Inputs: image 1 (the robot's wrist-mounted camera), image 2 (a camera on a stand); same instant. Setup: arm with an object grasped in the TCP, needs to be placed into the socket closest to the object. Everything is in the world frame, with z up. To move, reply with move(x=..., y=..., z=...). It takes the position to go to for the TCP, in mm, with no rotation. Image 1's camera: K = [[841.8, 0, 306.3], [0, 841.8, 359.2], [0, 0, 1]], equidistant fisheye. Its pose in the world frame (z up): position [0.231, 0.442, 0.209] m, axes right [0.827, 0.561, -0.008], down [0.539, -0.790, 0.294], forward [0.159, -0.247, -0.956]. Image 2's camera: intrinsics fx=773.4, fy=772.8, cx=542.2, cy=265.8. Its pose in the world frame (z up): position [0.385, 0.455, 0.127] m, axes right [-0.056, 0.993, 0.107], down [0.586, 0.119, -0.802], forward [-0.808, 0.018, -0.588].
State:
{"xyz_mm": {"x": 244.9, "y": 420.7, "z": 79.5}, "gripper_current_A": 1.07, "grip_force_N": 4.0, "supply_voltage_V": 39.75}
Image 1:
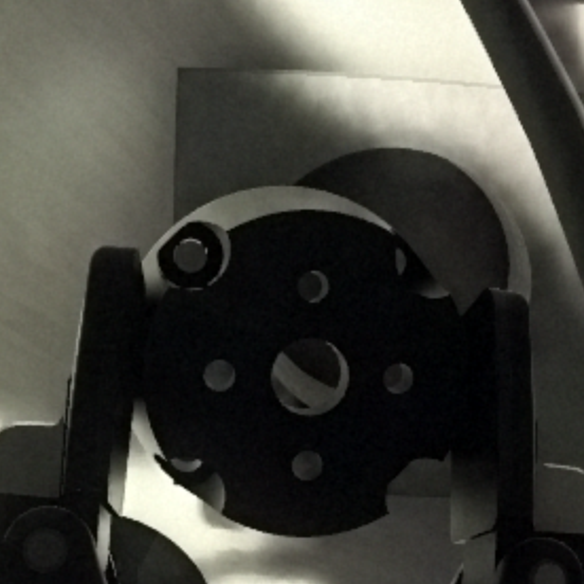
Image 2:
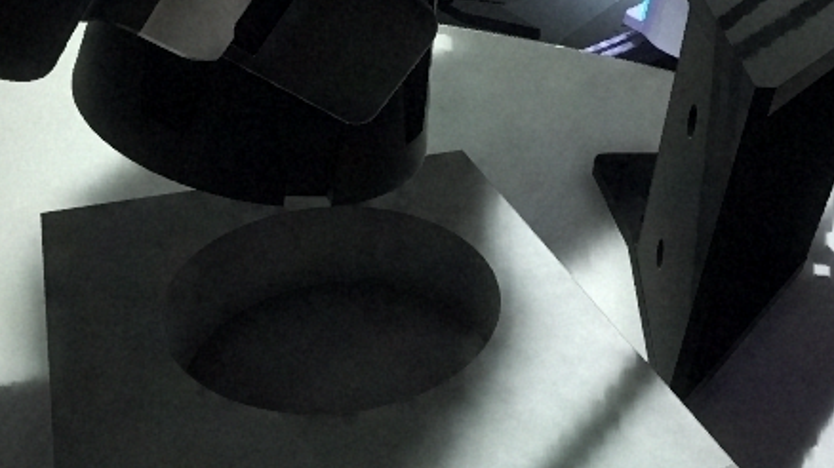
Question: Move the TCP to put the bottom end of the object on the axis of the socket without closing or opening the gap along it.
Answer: move(x=260.7, y=437.5, z=79.5)
